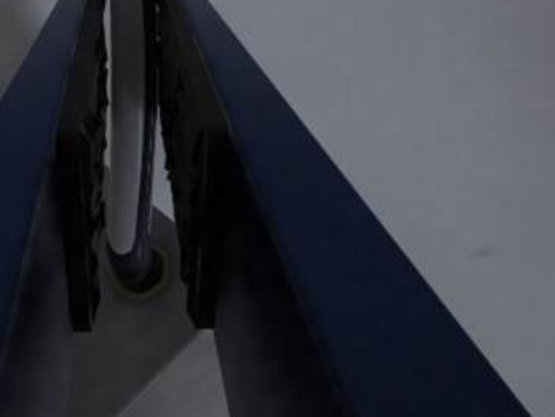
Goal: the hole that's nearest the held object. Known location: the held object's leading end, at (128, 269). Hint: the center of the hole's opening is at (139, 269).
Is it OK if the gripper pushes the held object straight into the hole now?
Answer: No. Tilt the held object's rear end 15° left, pivoting on its leading end. Shift the held object 2 mm right and 2 mm to the far side. Then guide it straight in.
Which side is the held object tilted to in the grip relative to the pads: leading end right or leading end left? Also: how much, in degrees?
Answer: Left, 1°
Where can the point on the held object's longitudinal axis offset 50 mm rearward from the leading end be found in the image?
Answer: (130, 75)
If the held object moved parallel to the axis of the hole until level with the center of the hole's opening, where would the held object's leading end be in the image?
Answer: (132, 279)
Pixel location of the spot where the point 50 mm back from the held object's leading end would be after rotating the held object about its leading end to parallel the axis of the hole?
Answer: (60, 91)
